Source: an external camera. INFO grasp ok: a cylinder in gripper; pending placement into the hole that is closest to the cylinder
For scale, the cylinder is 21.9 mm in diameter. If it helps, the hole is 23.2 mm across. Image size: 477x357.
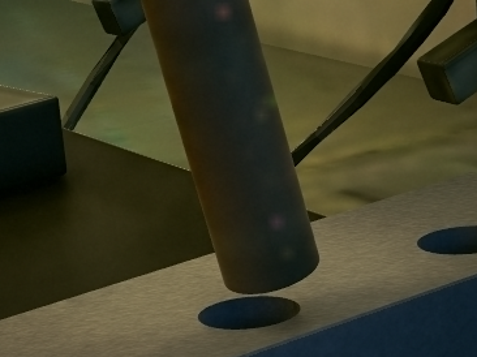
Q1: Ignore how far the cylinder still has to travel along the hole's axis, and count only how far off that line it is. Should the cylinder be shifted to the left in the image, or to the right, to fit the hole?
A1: It should be shifted to the left.

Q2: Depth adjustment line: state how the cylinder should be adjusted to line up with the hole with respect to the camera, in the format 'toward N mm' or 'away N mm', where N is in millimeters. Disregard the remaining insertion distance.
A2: away 4.8 mm

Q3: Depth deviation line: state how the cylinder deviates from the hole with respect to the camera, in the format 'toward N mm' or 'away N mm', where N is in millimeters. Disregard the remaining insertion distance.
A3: toward 4.8 mm

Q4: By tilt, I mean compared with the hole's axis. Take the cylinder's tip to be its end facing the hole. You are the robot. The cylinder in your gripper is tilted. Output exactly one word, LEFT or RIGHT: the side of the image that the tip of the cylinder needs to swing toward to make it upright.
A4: LEFT

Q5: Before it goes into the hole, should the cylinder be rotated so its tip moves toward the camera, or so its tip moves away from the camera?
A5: It should be rotated so its tip moves toward the camera.

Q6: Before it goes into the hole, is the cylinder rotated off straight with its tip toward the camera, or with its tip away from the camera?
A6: It's rotated with its tip away from the camera.

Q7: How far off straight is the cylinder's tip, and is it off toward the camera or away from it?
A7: 8°, away from the camera
